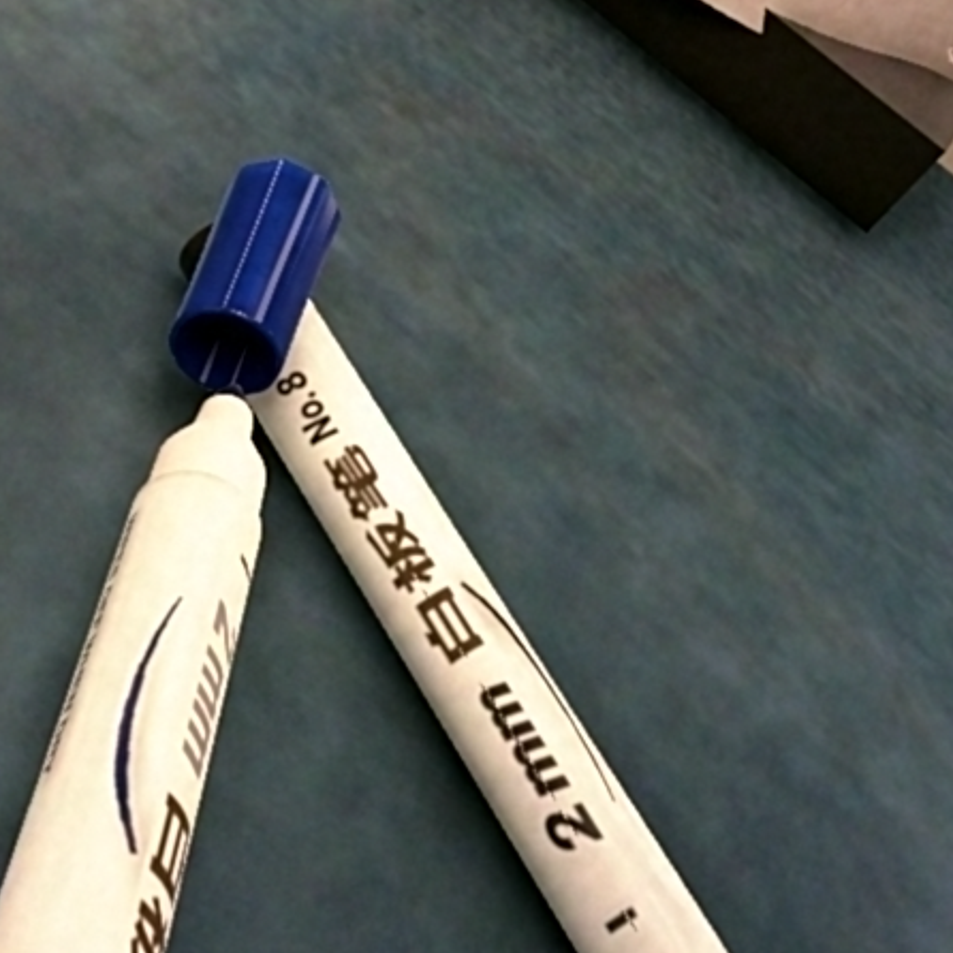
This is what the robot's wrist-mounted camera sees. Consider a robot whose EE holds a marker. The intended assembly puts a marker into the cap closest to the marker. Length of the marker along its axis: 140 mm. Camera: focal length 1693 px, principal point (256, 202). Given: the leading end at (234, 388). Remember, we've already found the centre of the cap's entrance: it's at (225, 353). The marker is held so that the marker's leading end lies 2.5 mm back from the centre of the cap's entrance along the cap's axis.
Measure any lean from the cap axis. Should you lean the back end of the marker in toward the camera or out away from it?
away
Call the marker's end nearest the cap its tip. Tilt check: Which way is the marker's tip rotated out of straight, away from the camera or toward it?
The tip is rotated 11° away from the camera.
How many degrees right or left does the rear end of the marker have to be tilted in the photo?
3° left.
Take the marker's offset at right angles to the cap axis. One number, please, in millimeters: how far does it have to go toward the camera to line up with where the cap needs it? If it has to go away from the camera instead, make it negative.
+3 mm
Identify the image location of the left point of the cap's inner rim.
(176, 334)
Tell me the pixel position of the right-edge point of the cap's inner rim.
(274, 372)
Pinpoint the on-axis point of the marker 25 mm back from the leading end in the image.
(198, 515)
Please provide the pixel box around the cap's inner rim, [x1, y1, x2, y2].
[174, 314, 275, 391]
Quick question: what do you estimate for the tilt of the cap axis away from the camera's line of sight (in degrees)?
46
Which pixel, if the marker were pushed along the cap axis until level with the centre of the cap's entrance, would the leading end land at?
(239, 375)
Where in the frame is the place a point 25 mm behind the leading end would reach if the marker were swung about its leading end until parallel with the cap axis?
(176, 540)
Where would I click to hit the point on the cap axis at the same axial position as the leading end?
(219, 367)
